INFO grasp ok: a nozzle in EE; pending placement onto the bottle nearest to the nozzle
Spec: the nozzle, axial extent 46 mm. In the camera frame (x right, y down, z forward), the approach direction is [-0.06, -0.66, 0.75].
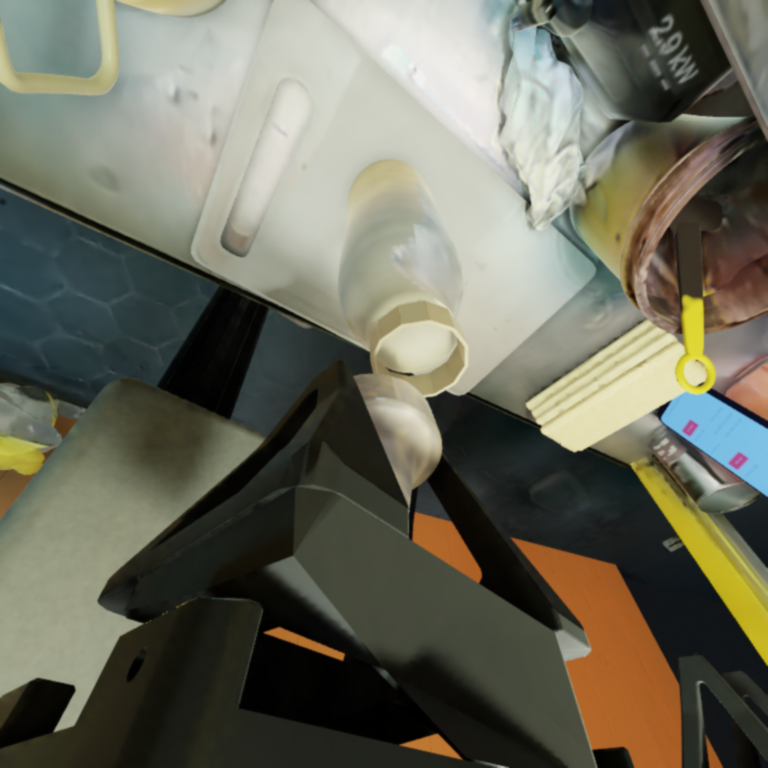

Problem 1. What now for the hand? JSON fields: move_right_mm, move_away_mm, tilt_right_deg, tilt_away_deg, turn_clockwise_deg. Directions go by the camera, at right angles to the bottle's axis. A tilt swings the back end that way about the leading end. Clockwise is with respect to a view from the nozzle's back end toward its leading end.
{"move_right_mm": 20.6, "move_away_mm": -7.0, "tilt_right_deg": -3, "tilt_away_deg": 9, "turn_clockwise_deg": 0}
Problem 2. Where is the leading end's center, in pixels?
[372, 423]
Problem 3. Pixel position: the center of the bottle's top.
[420, 363]
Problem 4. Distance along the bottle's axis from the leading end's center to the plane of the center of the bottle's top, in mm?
22 mm
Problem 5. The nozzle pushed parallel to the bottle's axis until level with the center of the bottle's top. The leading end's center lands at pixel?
[370, 382]
